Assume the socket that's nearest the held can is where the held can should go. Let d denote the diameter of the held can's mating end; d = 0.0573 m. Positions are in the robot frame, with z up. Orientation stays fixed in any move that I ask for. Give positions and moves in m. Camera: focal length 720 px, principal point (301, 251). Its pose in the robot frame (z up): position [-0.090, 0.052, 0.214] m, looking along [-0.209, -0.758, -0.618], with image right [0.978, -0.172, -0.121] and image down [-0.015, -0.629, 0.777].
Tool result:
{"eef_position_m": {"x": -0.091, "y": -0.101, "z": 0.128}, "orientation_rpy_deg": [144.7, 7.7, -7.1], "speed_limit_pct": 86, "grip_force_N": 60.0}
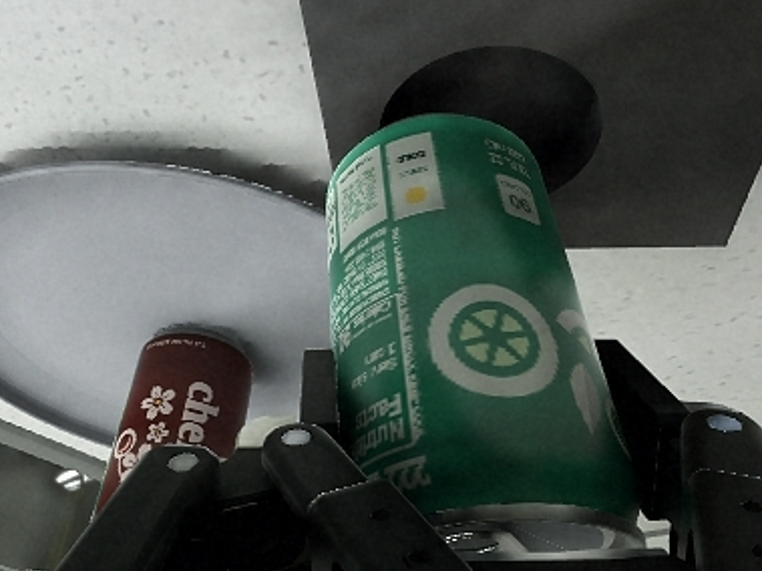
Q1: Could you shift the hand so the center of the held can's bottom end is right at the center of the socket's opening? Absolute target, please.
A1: {"x": -0.075, "y": -0.092, "z": 0.123}
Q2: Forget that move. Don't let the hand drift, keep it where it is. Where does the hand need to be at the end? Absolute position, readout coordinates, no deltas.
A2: {"x": -0.091, "y": -0.101, "z": 0.128}
